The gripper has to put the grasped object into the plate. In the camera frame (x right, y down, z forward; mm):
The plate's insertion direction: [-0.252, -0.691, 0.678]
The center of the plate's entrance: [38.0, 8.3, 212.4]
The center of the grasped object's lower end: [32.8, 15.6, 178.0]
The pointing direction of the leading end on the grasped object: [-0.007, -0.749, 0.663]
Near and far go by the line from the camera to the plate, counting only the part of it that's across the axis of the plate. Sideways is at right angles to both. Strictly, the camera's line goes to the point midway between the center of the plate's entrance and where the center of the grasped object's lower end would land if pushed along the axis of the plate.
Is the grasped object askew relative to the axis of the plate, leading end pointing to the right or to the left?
right
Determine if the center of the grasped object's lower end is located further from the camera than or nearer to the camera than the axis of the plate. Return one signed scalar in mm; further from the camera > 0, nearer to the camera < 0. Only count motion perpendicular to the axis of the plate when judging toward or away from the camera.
-22.8
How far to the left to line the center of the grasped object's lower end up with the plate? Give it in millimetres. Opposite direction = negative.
-3.3
